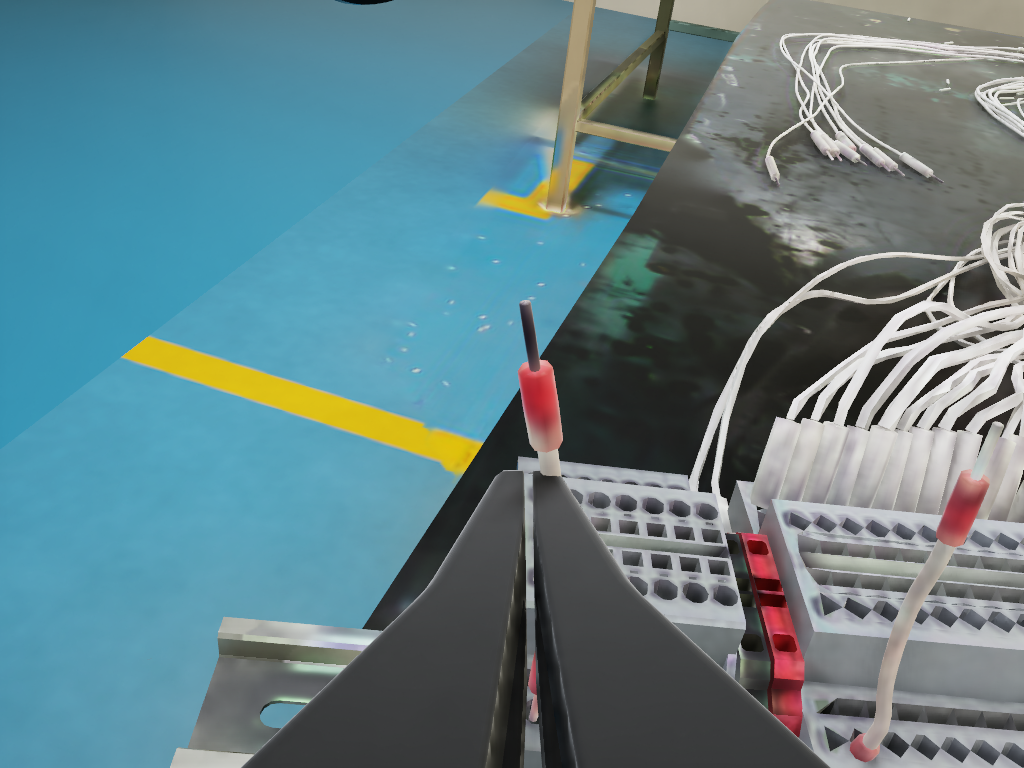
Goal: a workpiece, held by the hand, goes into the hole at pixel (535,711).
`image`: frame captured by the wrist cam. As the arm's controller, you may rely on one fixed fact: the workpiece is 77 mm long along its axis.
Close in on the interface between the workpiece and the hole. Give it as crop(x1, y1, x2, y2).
crop(420, 528, 660, 768)
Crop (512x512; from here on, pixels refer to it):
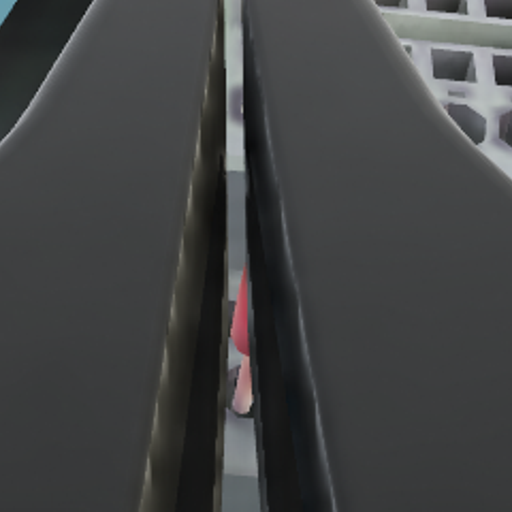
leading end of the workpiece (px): [243, 406]
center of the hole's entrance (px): [245, 392]
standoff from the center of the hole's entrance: 1.5 mm
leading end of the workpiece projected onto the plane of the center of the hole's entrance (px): [240, 419]

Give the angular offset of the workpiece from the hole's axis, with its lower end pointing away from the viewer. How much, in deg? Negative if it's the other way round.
6

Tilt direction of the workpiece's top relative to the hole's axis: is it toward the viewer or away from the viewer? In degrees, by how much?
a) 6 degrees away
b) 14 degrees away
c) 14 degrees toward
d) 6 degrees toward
d

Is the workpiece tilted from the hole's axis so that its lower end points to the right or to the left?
right

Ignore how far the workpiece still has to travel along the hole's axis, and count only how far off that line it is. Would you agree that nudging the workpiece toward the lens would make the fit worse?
Yes

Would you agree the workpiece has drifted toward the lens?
Yes
